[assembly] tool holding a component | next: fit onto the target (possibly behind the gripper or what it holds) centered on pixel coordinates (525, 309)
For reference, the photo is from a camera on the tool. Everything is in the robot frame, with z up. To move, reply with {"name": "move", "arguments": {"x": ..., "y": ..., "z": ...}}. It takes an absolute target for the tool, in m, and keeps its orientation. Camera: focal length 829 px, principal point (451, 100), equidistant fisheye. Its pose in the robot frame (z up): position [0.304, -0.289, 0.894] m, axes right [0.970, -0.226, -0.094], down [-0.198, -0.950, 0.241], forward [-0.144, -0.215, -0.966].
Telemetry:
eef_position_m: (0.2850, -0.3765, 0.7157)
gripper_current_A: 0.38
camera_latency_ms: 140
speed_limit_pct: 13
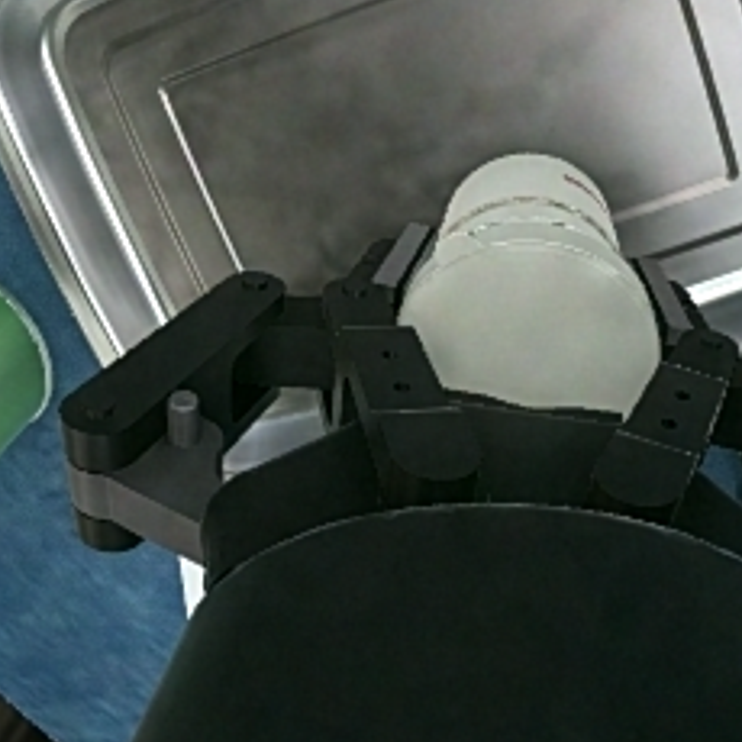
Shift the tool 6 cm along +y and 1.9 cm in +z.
{"name": "move", "arguments": {"x": 0.2850, "y": -0.3165, "z": 0.7347}}
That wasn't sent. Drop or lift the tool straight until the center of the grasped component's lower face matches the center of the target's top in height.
{"name": "move", "arguments": {"x": 0.2850, "y": -0.3765, "z": 0.6988}}
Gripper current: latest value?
0.38 A
